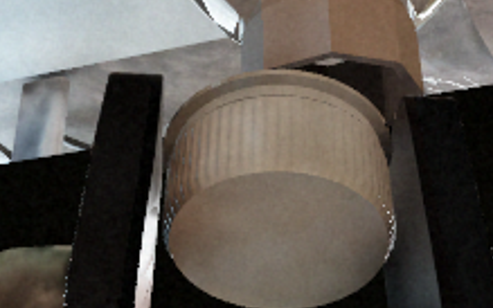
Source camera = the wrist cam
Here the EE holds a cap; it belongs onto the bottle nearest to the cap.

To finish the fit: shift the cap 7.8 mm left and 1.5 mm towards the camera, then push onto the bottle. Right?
No. That move goes the wrong way. Swing the cap's rear end 18 degrees away from the camera, pivoting on its leading end. Shift the cap 7.8 mm right and 1.5 mm towards the camera. Then slide it straight on.

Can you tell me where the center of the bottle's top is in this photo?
(332, 99)

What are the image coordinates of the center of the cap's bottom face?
(276, 153)

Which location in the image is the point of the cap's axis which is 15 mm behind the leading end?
(277, 242)

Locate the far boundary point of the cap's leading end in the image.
(282, 227)

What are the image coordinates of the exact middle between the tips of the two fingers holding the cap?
(277, 133)

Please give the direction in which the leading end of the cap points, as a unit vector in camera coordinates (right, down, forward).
[0.05, -0.65, 0.75]

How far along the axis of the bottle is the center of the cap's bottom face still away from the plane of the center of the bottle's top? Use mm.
7.1 mm

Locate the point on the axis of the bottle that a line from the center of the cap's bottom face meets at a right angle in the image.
(335, 146)

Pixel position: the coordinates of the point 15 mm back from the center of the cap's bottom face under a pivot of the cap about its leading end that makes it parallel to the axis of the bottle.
(280, 261)
